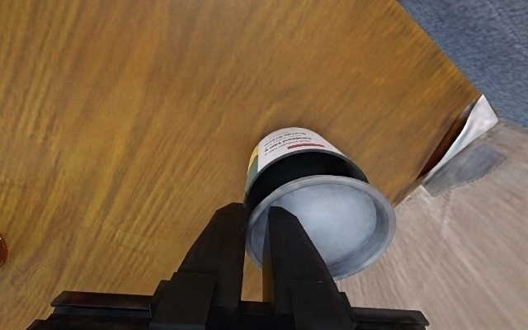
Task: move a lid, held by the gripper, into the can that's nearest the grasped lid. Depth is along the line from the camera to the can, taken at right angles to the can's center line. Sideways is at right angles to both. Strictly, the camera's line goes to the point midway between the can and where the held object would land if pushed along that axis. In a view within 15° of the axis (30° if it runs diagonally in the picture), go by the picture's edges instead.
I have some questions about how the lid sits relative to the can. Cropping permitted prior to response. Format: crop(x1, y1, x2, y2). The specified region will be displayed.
crop(210, 50, 480, 320)
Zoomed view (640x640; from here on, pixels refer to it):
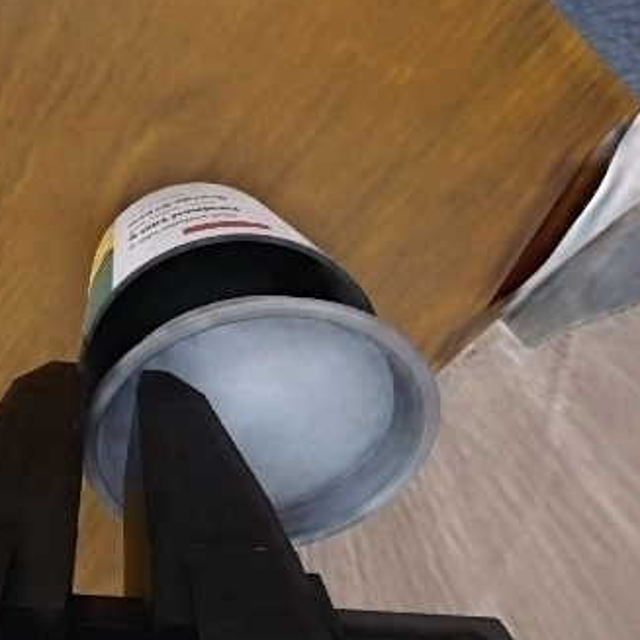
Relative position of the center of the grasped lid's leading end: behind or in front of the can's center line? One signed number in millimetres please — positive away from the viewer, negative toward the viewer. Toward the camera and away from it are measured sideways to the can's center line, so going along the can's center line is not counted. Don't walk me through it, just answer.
+5.4
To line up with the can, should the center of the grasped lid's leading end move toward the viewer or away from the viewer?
Toward
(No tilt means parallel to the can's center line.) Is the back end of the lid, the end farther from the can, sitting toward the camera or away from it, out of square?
Away from it
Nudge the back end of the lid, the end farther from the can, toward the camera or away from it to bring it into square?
Toward the camera
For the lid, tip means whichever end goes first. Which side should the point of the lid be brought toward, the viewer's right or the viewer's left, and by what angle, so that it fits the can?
The viewer's left, 3.0°
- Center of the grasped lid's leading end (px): (246, 417)
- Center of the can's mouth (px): (229, 379)
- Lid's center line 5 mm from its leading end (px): (252, 437)
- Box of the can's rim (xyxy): [84, 241, 376, 490]
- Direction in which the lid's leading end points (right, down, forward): [-0.02, -0.48, 0.88]
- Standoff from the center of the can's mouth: 6.5 mm
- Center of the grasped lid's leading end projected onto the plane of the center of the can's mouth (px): (238, 398)
